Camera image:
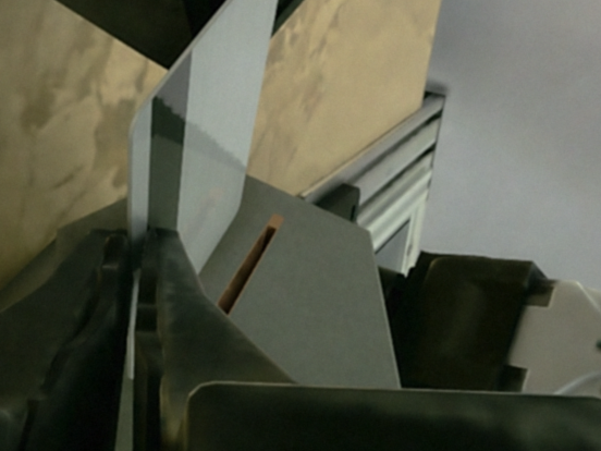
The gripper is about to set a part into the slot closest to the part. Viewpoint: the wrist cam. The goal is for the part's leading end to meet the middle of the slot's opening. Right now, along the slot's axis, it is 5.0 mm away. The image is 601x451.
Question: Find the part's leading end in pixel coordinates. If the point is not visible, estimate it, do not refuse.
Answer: (187, 288)
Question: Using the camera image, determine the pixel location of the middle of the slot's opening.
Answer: (221, 311)
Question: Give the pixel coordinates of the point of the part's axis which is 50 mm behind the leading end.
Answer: (202, 155)
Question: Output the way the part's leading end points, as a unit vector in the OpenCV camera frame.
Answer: [-0.08, 0.64, 0.77]
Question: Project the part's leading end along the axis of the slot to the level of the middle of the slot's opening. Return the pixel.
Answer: (186, 299)
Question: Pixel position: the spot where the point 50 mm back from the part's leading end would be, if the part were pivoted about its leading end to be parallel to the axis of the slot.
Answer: (204, 160)
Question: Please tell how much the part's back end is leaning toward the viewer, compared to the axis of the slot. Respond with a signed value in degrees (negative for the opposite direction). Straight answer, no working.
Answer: -1
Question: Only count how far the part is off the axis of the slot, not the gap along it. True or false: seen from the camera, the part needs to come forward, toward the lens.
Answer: True
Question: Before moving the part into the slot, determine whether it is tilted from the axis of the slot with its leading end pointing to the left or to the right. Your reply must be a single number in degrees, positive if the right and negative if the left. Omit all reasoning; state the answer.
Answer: +1
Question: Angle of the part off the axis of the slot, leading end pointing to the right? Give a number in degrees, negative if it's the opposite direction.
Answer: +1
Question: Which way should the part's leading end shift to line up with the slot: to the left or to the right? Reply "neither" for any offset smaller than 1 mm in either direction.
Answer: Right
